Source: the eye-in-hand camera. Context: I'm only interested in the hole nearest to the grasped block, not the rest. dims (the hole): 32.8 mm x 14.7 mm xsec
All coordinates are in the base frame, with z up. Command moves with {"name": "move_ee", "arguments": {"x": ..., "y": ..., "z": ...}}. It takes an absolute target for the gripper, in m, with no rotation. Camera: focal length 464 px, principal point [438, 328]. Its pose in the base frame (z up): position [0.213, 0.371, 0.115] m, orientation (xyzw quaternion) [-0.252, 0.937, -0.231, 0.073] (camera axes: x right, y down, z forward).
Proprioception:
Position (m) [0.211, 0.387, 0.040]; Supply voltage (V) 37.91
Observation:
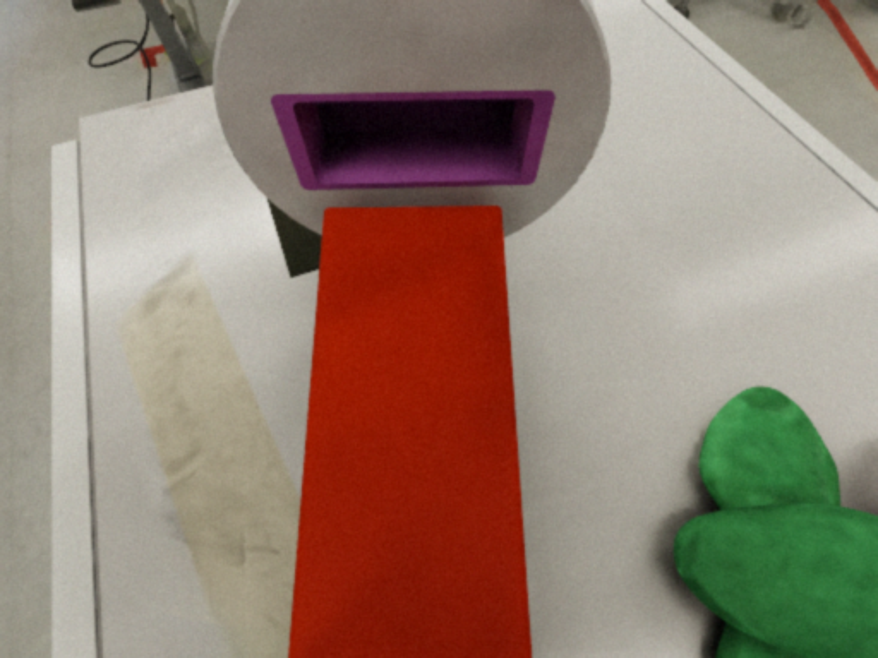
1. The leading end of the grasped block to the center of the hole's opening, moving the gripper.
{"name": "move_ee", "arguments": {"x": 0.211, "y": 0.385, "z": 0.055}}
